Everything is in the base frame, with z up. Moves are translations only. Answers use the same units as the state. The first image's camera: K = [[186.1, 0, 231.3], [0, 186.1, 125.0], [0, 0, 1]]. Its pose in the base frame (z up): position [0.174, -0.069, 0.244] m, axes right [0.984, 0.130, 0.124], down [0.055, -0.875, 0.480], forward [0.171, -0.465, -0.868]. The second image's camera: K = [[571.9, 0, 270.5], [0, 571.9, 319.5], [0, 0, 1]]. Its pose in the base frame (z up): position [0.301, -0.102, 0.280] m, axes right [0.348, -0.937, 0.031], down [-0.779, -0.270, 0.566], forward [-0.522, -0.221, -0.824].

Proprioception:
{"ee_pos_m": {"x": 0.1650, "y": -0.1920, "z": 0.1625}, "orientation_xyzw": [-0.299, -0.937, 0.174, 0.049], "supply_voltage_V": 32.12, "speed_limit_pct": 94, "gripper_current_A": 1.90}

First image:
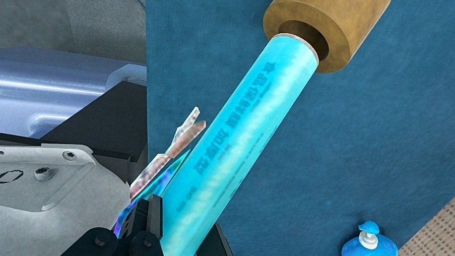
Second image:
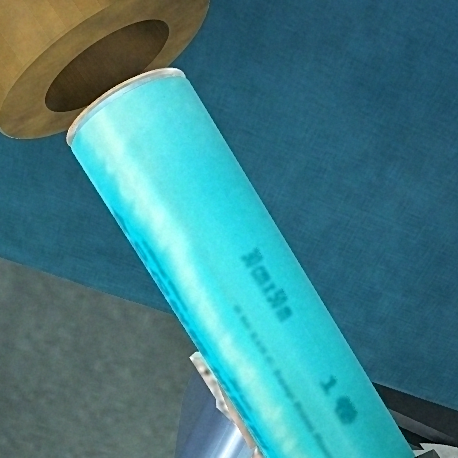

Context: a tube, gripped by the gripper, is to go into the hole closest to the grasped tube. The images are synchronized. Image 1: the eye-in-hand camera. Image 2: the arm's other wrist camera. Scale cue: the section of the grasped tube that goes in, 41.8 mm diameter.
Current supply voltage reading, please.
32.12 V
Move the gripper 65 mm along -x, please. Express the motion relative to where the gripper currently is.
{"x": -0.0650, "y": 0.0000, "z": 0.0000}
